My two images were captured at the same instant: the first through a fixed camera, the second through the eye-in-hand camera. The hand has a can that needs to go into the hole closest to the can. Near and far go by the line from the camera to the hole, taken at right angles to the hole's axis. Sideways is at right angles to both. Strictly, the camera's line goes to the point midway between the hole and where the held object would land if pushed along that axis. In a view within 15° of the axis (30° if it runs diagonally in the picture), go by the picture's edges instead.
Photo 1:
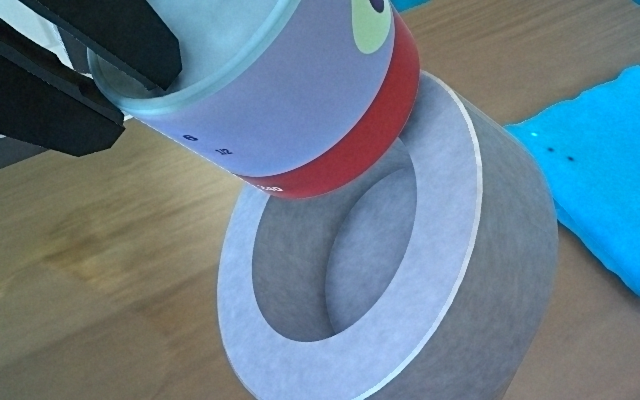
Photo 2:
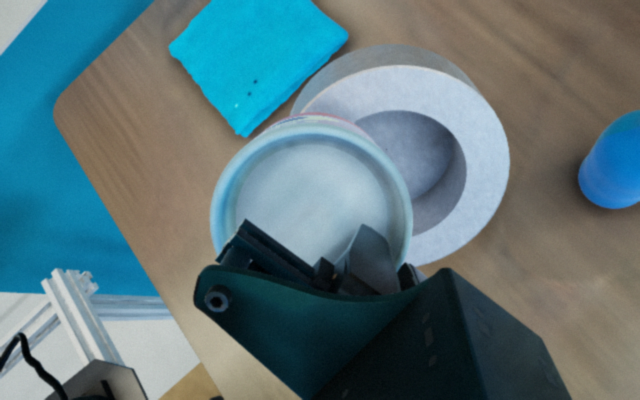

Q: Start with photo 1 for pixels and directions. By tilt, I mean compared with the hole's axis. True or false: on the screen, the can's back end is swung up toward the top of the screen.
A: True
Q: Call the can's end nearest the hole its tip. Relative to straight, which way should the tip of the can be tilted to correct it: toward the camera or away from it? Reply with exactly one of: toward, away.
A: toward
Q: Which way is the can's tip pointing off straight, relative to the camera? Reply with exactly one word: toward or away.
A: away
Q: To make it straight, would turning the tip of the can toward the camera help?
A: Yes
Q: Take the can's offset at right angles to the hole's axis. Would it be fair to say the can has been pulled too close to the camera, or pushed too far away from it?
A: pushed
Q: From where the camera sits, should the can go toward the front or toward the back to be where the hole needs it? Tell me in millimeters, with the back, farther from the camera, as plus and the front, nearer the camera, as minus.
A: -14.8 mm
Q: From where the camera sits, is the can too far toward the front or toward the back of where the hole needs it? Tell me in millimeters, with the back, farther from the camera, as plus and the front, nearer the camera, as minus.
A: +14.8 mm
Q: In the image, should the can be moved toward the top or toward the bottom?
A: Bottom
